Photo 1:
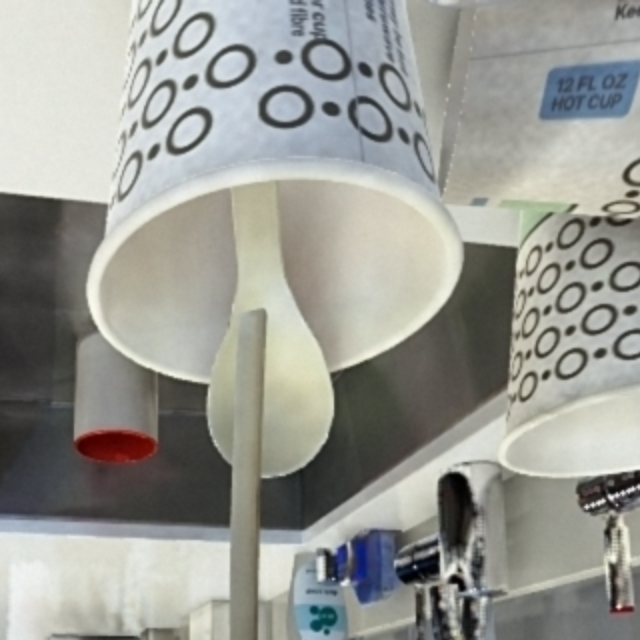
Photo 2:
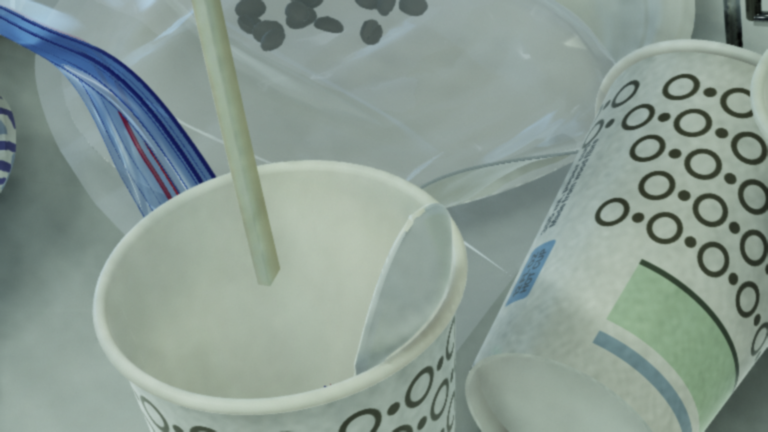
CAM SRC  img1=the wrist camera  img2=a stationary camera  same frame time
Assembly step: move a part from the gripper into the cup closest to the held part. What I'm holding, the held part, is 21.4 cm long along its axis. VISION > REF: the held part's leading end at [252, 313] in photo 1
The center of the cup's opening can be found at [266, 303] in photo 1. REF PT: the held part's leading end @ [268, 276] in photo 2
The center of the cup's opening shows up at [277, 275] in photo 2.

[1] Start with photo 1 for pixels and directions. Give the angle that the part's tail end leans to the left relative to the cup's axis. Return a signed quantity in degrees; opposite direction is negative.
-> 1
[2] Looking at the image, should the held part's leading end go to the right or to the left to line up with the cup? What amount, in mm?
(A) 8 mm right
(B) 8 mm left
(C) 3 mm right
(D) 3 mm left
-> C
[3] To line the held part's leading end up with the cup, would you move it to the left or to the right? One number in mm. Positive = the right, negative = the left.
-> 3
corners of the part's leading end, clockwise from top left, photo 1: [237, 313], [264, 307], [267, 314], [241, 320]
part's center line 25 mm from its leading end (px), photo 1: [252, 410]
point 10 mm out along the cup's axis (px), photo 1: [267, 341]
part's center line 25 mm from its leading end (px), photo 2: [251, 193]
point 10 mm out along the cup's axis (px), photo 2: [271, 242]
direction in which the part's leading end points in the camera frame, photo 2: [0.12, 0.76, 0.63]
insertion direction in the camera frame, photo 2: [0.12, 0.78, 0.62]
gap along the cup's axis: 2 mm
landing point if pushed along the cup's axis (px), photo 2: [270, 283]
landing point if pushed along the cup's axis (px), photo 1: [252, 305]
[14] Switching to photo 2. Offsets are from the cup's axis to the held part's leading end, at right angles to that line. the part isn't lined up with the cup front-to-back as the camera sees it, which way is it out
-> forward, toward the camera
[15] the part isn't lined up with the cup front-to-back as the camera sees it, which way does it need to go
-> back, away from the camera
